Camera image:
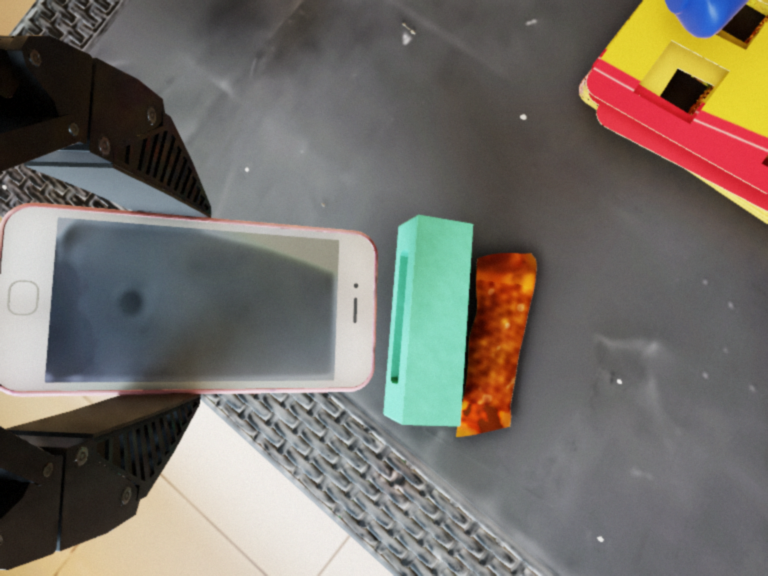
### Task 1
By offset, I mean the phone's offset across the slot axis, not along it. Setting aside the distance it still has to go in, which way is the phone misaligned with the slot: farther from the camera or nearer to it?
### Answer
Nearer
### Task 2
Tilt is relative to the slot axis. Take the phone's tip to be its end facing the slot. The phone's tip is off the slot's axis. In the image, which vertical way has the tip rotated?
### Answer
Up
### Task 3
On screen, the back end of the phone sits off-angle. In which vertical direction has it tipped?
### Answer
Down
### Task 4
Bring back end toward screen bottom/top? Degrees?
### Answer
Toward screen top, 4°
